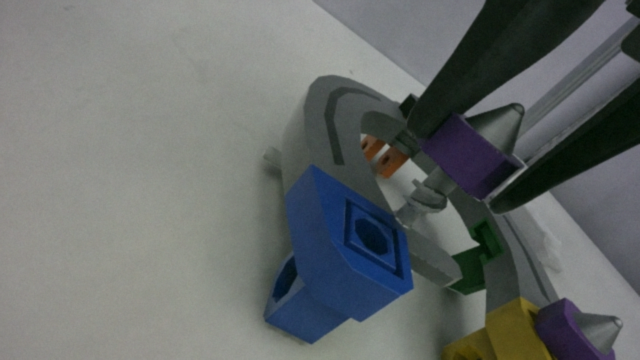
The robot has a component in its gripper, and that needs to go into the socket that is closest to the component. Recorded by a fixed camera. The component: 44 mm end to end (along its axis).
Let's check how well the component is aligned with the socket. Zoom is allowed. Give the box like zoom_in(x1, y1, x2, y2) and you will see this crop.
zoom_in(330, 120, 490, 280)
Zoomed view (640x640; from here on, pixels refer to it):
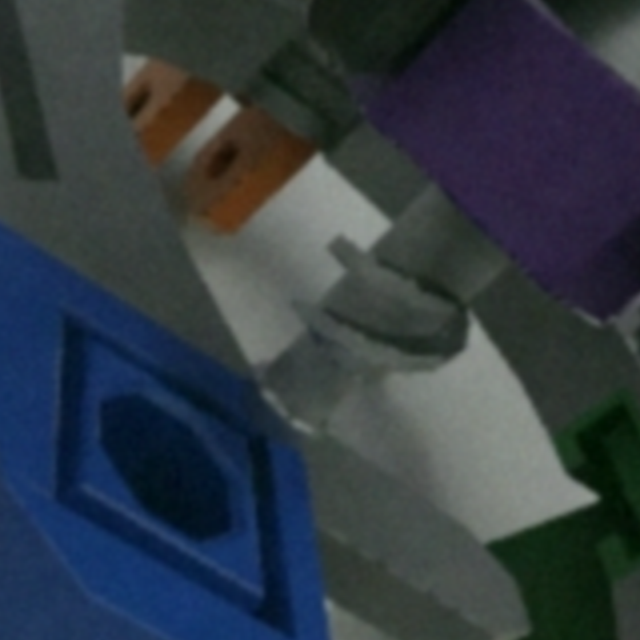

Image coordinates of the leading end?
[265, 421]

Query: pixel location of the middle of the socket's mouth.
[172, 458]

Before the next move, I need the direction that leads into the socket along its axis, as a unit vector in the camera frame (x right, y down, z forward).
[-0.57, 0.64, 0.51]

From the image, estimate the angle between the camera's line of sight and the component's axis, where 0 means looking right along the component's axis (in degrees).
66°

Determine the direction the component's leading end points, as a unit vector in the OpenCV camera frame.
[-0.55, 0.70, 0.46]

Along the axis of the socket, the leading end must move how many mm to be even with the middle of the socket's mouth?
3.4 mm

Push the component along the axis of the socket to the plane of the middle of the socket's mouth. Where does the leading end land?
[234, 447]

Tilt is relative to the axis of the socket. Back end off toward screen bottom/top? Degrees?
Toward screen top, 4°

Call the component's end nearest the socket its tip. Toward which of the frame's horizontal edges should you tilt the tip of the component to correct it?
Toward the top edge

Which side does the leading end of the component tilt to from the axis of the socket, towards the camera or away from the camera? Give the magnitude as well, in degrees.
Towards, 2°

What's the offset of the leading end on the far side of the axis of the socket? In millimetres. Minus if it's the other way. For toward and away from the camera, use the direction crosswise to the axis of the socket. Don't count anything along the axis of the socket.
7.9

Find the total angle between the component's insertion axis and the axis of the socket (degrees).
4°
